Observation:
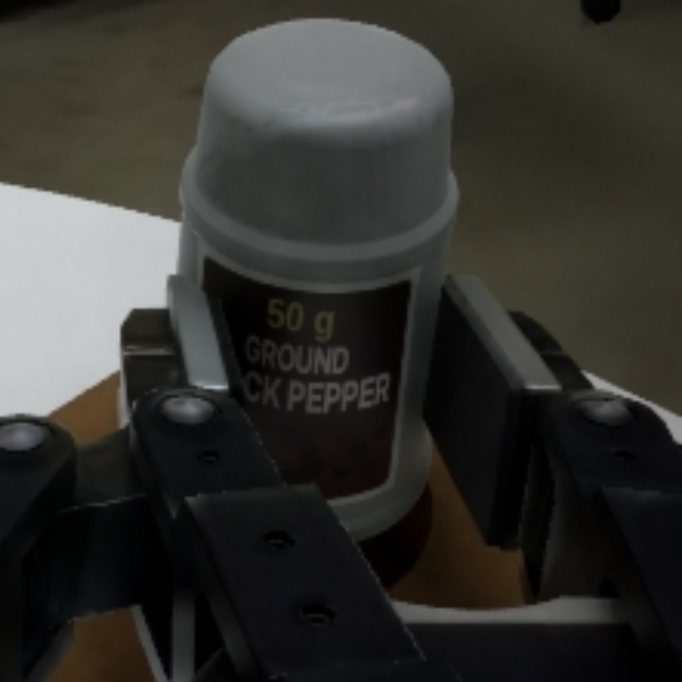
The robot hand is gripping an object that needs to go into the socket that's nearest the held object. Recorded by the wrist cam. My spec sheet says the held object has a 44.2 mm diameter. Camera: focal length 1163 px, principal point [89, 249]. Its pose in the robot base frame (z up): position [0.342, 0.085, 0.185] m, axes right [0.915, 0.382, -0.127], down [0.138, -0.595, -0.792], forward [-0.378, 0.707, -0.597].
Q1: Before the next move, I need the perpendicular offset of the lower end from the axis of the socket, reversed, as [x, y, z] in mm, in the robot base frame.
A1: [1.1, -6.9, 0.0]
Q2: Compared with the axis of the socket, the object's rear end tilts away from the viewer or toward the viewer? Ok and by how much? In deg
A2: 1° away
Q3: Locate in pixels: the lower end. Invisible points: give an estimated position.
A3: [290, 444]
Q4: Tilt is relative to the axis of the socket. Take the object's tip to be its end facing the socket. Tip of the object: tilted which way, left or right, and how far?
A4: 6° to the left
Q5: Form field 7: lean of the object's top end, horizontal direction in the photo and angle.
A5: Right, 6°
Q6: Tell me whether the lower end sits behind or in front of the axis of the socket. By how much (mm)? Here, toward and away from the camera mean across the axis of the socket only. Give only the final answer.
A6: 7.0 mm behind
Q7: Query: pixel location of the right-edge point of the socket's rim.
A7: [432, 497]
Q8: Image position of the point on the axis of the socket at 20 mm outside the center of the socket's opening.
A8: [283, 409]
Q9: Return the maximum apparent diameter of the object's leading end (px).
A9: 275
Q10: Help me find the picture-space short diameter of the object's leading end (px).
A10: 194
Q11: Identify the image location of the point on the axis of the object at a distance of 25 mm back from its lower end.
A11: [302, 327]
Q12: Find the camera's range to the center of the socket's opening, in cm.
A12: 19.5 cm
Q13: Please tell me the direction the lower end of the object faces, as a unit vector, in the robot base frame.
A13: [-0.09, -0.05, -0.99]
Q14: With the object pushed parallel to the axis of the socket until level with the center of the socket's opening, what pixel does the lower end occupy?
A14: [290, 464]
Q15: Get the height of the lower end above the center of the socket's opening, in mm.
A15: 4.9
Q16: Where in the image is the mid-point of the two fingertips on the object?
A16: [308, 341]
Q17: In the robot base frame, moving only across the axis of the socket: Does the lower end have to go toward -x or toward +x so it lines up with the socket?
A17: +x
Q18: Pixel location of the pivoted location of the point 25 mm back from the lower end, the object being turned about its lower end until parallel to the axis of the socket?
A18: [286, 330]
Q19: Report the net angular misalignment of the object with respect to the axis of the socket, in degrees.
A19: 6
